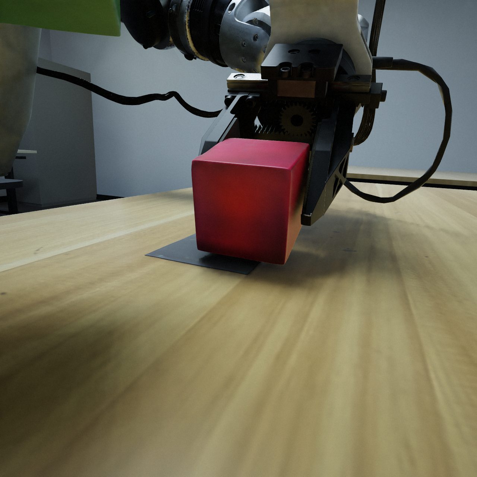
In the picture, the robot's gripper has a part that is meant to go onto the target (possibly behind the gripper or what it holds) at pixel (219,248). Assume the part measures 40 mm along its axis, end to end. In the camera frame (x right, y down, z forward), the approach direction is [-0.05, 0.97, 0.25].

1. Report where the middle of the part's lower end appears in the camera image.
[253, 236]
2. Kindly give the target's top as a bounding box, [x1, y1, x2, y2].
[141, 231, 282, 274]
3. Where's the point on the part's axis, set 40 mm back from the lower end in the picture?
[253, 150]
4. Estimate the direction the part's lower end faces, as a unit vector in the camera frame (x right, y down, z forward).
[0.02, 0.87, 0.49]
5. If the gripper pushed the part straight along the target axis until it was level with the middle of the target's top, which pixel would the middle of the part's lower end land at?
[252, 253]
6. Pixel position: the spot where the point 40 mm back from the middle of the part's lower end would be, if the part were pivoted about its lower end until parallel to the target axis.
[258, 147]
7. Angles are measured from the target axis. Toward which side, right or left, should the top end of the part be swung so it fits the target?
right
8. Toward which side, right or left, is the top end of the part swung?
left
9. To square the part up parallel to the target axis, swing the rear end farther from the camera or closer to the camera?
farther
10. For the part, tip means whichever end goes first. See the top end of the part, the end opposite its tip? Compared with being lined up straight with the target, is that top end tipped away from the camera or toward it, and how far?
Toward the camera, 14.9 degrees.
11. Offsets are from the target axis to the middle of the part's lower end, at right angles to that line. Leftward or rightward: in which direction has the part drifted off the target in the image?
Rightward
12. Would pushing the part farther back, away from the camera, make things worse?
No
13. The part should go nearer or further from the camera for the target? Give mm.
Further, 5.7 mm.
